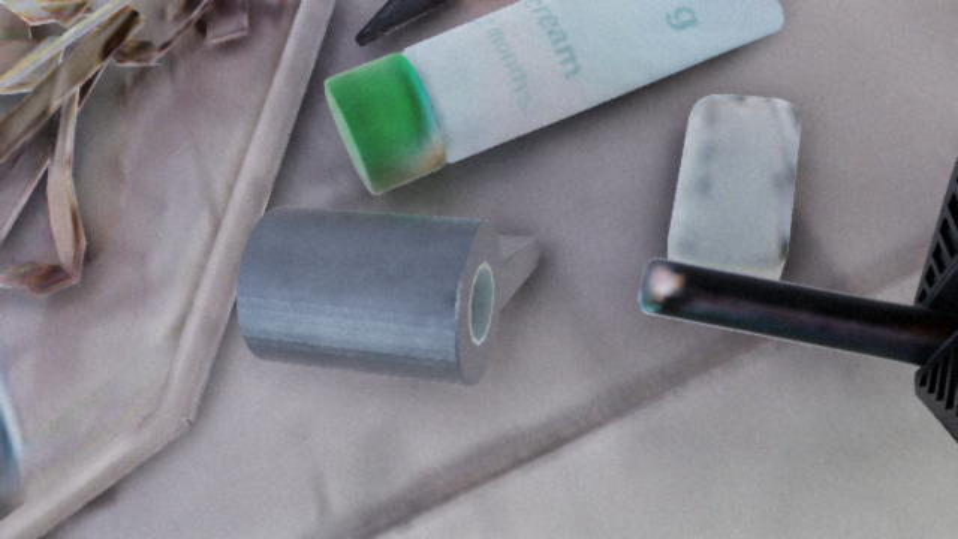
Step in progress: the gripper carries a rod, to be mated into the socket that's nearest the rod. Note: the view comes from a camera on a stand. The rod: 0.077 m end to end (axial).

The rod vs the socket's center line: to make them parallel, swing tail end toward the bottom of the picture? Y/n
no
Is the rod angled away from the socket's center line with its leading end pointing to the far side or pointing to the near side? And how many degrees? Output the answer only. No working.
10° to the near side
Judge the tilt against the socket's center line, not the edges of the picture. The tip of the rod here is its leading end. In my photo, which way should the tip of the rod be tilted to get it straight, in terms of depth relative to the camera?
Away from the camera
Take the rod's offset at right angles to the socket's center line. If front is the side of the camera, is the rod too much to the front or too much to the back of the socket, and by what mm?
Too much to the front, 6.5 mm.
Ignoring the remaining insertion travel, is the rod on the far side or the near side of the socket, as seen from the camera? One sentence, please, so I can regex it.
It is on the near side.
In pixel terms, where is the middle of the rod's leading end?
[643, 283]
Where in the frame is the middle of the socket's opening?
[482, 303]
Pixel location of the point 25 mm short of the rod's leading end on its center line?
[787, 311]
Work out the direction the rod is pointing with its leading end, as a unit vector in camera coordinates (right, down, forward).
[-0.98, -0.19, 0.09]
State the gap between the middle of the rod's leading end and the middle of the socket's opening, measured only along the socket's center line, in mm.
30.3
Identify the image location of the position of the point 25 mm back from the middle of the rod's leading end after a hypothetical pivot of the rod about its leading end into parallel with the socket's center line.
[795, 297]
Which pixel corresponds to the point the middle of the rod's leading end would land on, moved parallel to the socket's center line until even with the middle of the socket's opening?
[476, 269]
